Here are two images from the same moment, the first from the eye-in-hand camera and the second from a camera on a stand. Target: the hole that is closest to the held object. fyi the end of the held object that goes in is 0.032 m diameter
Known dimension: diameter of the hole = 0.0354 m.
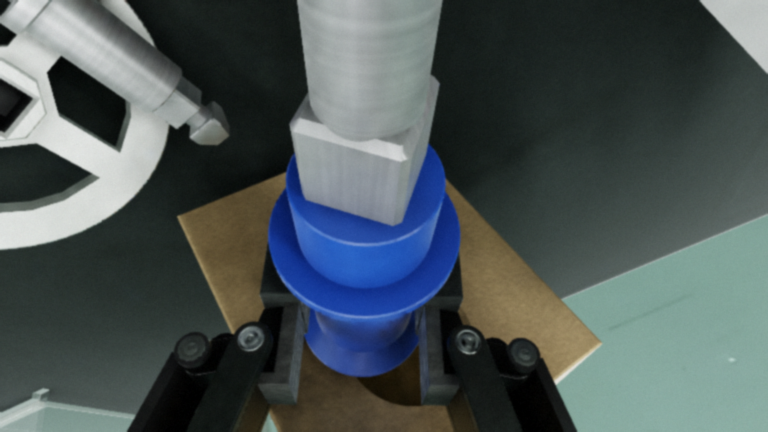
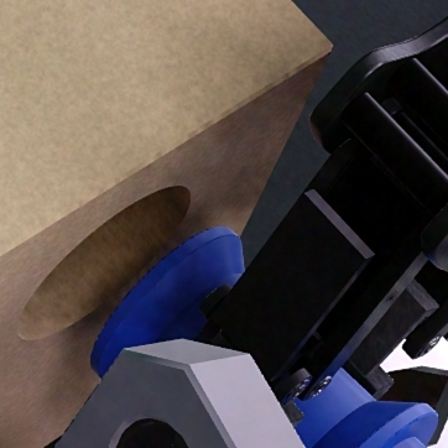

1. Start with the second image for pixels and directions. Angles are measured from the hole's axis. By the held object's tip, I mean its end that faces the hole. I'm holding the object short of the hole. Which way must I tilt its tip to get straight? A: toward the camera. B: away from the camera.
A
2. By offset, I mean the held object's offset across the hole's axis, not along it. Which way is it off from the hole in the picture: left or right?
Right
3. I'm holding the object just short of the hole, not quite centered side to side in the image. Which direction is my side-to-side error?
Rightward.
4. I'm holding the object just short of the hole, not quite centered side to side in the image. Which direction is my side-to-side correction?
Leftward.
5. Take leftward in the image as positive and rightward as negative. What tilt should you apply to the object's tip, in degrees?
-5°
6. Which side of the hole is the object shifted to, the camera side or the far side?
The far side, 12.8 mm.
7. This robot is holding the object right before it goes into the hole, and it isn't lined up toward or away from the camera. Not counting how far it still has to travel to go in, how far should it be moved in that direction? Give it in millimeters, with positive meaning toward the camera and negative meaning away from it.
+12.8 mm
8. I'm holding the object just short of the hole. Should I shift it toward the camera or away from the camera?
I should shift it toward the camera.
